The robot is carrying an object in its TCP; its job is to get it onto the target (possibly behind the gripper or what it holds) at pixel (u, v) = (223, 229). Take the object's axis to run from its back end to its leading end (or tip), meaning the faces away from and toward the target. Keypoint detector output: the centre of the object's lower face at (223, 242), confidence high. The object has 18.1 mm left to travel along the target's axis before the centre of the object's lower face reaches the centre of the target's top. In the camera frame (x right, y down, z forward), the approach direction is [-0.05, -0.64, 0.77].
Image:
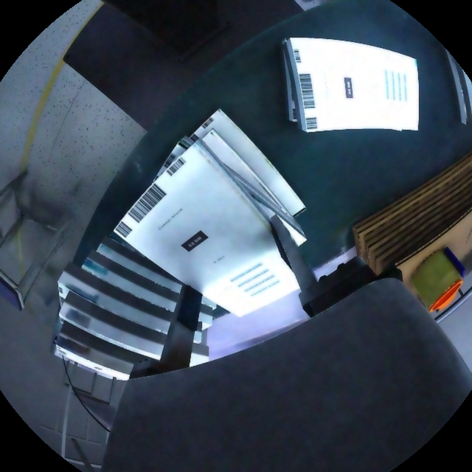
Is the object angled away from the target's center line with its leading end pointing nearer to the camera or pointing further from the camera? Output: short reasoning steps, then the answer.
If it were straight, the object would be seen about 41° from end-on
It's seen about 38° from end-on
Its back end leans 41 - 38 = 3° nearer to the camera, so its leading end points further from the camera
Answer: further
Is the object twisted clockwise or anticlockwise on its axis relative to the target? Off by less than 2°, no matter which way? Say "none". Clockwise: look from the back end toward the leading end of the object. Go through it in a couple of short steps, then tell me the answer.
Across its leading end, its midline runs from (189, 265) to (266, 213)
Matched to the target, that would run from (196, 269) to (259, 206)
So it's rolled about 11° clockwise
Answer: clockwise
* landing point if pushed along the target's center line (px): (223, 229)
